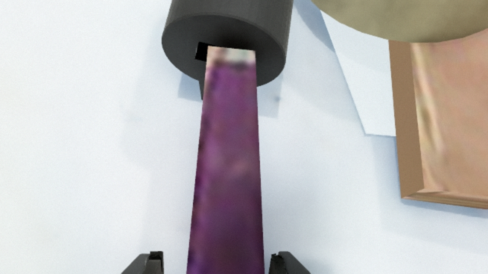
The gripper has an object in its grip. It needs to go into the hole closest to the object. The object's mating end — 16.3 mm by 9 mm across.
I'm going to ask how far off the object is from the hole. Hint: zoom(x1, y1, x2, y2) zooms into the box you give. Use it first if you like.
zoom(90, 0, 350, 260)
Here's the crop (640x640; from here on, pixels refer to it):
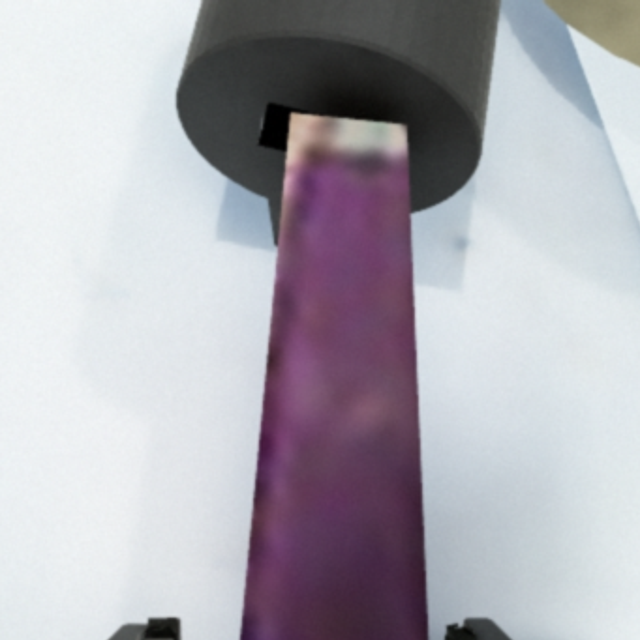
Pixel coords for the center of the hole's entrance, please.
(327, 139)
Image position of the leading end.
(347, 138)
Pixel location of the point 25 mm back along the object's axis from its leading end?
(341, 323)
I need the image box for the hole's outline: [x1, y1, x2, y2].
[257, 101, 401, 175]
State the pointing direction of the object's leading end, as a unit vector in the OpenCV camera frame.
[0.01, -0.91, 0.41]
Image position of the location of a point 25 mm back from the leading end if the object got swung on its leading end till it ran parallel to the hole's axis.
(311, 322)
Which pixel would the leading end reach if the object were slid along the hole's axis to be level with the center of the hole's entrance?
(350, 122)
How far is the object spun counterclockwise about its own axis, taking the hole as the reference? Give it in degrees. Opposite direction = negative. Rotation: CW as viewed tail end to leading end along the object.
7
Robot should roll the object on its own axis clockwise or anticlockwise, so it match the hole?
clockwise
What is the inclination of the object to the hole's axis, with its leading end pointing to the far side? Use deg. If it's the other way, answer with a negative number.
2
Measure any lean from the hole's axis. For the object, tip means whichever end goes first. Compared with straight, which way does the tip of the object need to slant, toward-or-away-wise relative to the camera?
Toward the camera
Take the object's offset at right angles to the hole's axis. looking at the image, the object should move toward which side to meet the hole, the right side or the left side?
the left side
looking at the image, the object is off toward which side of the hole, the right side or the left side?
the right side
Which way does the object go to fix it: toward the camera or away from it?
Away from the camera, 4.6 mm.
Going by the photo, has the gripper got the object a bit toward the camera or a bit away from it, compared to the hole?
A bit toward the camera, 4.6 mm.
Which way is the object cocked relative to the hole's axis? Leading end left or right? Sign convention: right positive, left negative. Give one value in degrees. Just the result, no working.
-8
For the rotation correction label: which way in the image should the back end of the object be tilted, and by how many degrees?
Left, 8°
